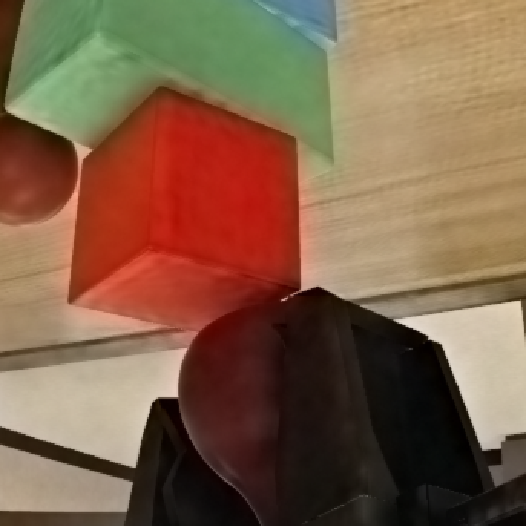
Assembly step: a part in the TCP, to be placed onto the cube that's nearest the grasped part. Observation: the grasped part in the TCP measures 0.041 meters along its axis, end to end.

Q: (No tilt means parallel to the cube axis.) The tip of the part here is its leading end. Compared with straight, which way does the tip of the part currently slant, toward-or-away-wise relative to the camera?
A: Away from the camera
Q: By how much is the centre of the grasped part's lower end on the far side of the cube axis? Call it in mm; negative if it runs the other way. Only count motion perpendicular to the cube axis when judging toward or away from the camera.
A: 4
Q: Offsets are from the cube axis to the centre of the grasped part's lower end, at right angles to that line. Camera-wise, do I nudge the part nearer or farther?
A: nearer
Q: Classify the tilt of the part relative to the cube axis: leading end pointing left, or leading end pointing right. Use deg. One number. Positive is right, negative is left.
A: -9
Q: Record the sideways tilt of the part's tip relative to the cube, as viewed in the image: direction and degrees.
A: Left, 9°
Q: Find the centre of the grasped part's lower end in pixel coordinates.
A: [270, 343]
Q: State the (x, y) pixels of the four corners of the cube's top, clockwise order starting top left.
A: [65, 305], [144, 246], [307, 293], [209, 339]
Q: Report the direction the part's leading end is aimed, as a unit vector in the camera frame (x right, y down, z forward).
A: [-0.11, -0.84, 0.53]
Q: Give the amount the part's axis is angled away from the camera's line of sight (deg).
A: 62 degrees
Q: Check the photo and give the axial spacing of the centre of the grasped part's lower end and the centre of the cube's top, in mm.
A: 6 mm
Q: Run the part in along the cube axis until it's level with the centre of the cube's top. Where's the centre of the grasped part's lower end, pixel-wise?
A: [270, 310]
